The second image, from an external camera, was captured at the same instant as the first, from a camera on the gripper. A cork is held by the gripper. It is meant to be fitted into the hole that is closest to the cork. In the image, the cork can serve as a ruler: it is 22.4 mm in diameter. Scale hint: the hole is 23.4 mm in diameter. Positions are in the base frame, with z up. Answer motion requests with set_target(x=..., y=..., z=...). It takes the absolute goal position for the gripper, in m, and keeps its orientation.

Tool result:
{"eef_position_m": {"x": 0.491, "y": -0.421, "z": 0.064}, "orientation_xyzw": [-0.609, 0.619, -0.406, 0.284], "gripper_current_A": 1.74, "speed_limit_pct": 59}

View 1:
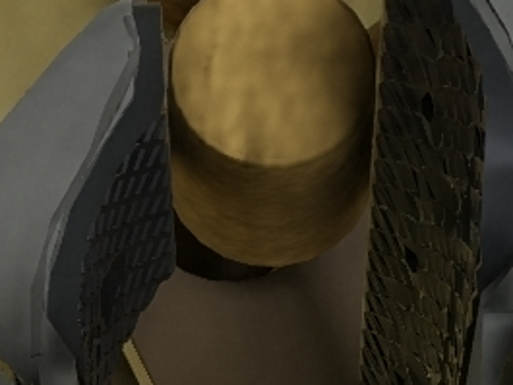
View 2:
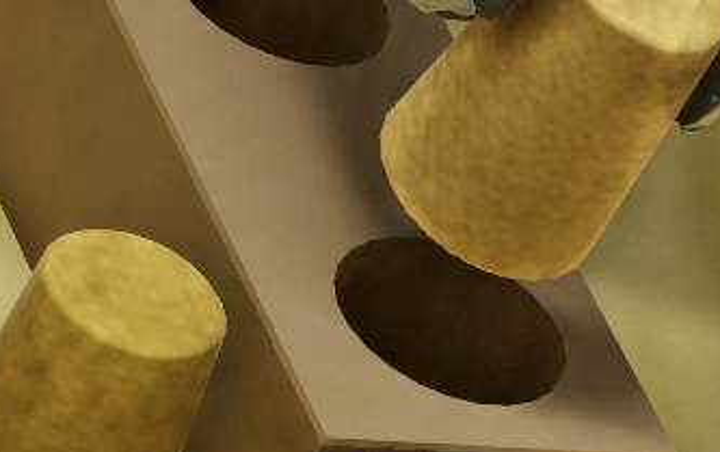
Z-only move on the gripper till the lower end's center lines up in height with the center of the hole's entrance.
set_target(x=0.491, y=-0.421, z=0.049)
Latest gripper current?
1.74 A
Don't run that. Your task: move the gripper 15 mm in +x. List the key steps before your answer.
Now at {"x": 0.491, "y": -0.421, "z": 0.064}
Move by {"x": 0.015, "y": 0.000, "z": 0.000}
x: 0.491 + 0.015 = 0.506
y: -0.421 + 0.000 = -0.421
z: 0.064 + 0.000 = 0.064
=> set_target(x=0.506, y=-0.421, z=0.064)
